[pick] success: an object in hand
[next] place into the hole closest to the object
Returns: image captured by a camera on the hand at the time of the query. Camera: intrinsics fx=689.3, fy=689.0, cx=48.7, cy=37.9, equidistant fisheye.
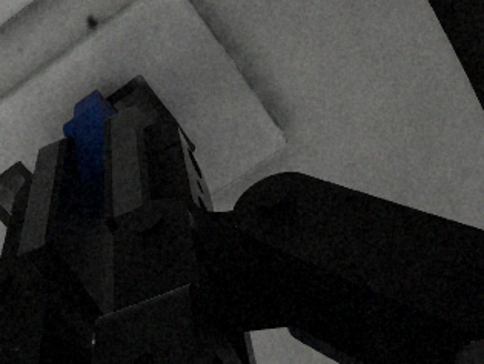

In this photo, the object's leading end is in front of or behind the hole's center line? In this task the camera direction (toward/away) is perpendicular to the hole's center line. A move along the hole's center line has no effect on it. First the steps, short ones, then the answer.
Leading end at x=110, y=125, hole at x=149, y=126
Gap along the axis ≈ 3.0 mm
Pushed straight in, it lands at x=110, y=120
Its miss has a component of 11.3 px toward the viewer
Scale that way ≈ 3.9 px/mm
Offset = 11.3 / 3.9 = 2.9 mm
Final answer: in front

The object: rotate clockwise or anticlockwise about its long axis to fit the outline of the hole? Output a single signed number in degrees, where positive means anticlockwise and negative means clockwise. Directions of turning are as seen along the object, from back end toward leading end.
-1

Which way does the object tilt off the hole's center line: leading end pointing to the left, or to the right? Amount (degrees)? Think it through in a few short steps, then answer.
Leading end at x=110, y=125
10 mm back along its center line: x=110, y=147
If it were straight, that would be at x=111, y=142
The difference has a component of 1.0 px to the left
At about 4.59 px/mm, that's 1.0 / 4.59 = 0.2 mm
Its back end leans asin(0.2 / 10) = 1° that way, so its leading end points to the right
Final answer: 1° right

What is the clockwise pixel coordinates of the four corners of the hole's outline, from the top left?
x=112, y=105, x=138, y=86, x=185, y=147, x=159, y=165

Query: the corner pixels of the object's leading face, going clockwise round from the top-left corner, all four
x=74, y=104, x=96, y=88, x=145, y=144, x=123, y=159

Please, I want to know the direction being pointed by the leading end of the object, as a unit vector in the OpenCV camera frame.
[0.07, -0.38, 0.92]

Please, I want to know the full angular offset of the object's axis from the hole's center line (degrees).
7
